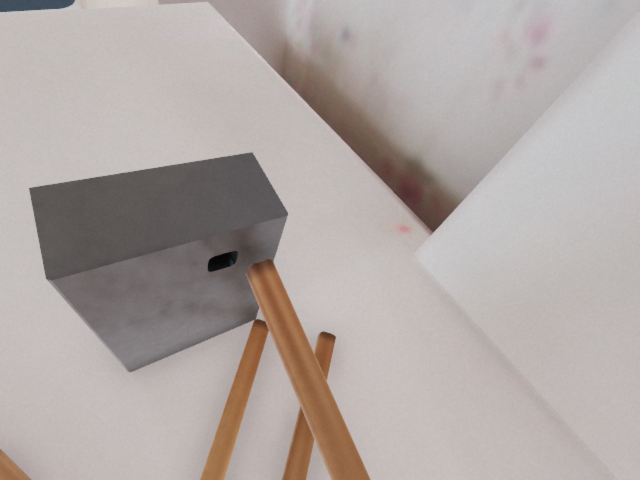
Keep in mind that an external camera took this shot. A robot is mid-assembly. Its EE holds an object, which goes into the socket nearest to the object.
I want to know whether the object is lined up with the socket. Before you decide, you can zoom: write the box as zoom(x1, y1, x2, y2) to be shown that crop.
zoom(170, 210, 310, 350)
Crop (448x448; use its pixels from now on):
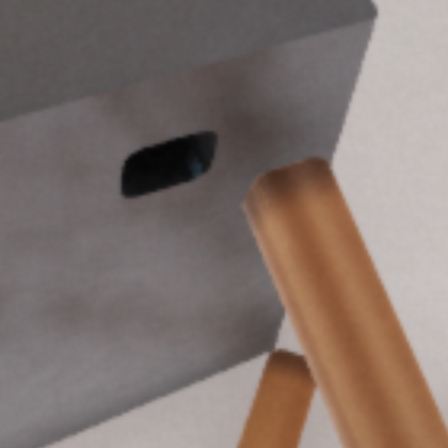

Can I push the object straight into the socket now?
Not yet. Swing the object's tail end 3° right and 8° toward the camera, pivoting on its leading end. Shift the object 8.3 mm left and 4.7 mm toward the camera. Then slide it straight in.

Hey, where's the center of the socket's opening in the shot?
(169, 164)

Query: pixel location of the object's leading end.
(282, 176)

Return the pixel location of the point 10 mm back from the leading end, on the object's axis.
(325, 276)

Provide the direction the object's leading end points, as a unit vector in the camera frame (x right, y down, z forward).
[-0.43, -0.86, 0.26]

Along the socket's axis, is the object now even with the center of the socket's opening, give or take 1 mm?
No

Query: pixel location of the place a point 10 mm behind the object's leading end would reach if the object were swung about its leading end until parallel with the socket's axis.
(329, 270)

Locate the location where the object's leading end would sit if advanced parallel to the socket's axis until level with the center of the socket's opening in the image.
(266, 146)
